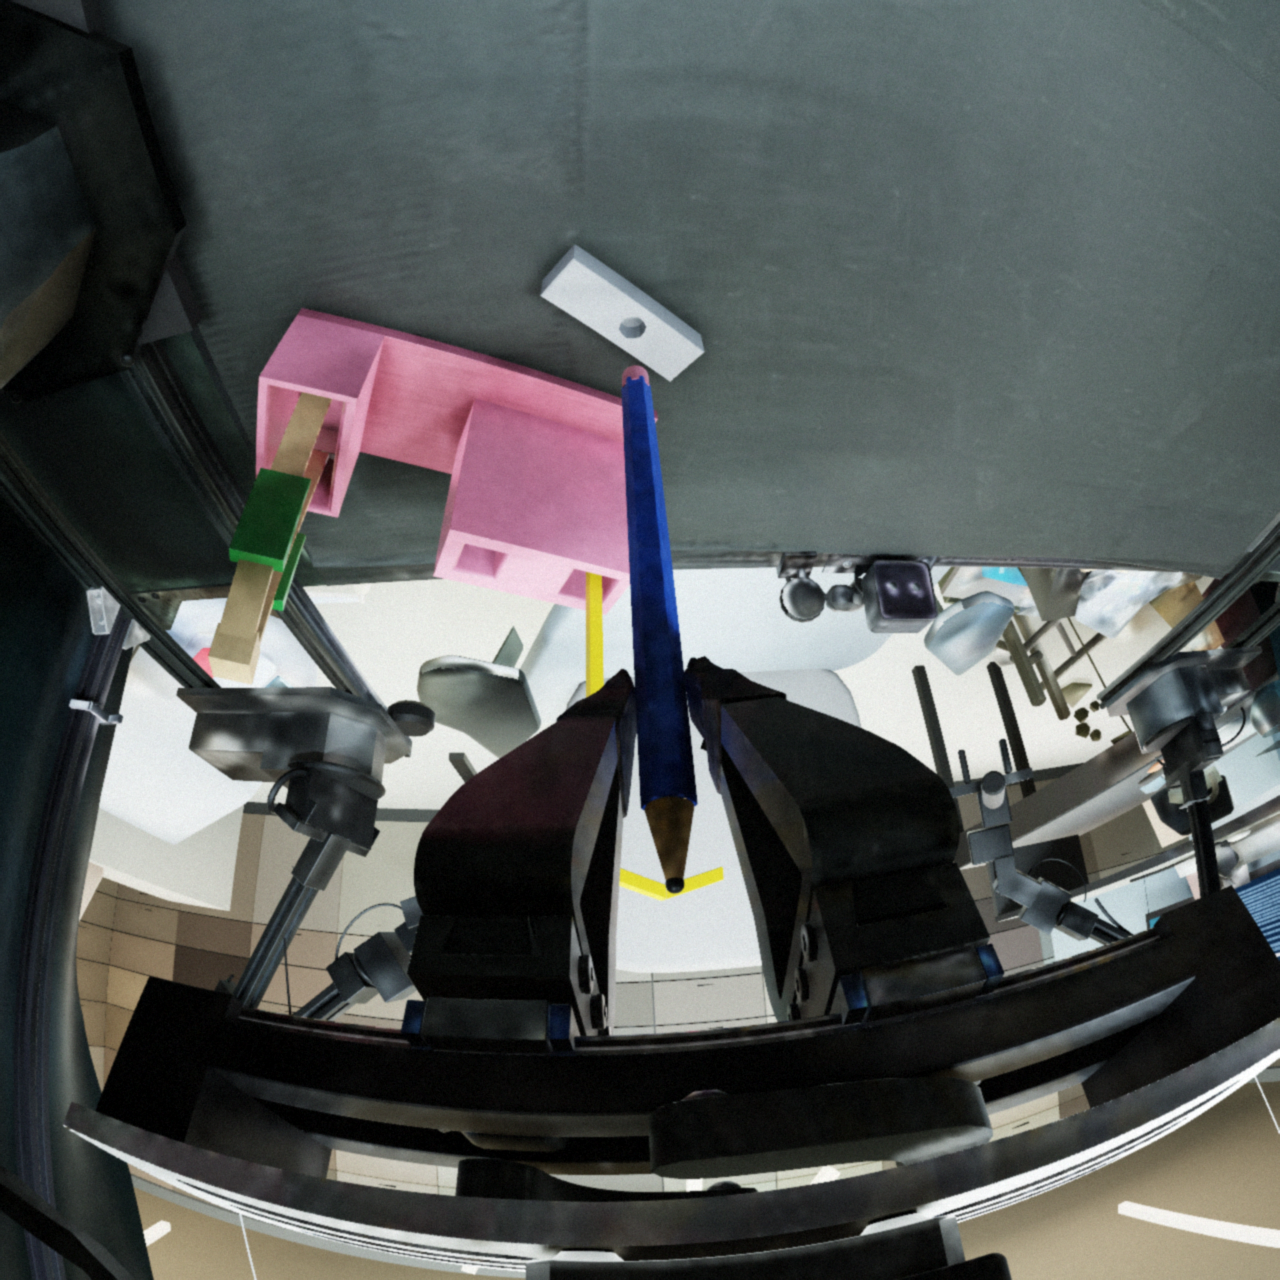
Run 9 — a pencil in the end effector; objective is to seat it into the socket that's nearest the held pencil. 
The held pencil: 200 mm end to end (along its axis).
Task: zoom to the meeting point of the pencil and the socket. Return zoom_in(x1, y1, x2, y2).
zoom_in(530, 290, 700, 460)
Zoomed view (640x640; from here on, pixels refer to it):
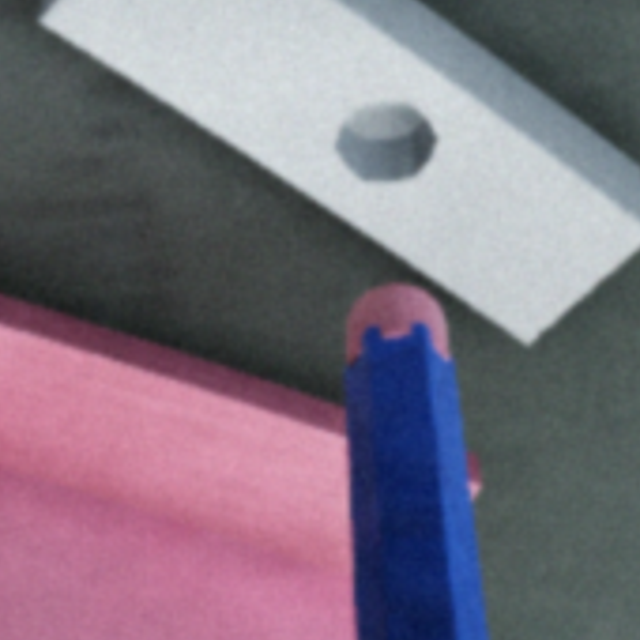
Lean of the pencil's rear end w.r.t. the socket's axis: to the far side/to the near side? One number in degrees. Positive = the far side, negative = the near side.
-10
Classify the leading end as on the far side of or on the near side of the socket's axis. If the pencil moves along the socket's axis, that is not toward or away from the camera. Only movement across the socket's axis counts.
far side
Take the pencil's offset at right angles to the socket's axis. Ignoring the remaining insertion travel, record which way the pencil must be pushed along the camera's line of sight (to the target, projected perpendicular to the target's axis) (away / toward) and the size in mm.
Toward, 2.6 mm
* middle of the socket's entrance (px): [386, 142]
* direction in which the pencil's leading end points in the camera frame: [-0.04, -0.76, 0.65]
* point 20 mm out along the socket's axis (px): [393, 234]
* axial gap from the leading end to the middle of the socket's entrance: 33.6 mm
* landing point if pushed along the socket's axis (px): [383, 161]
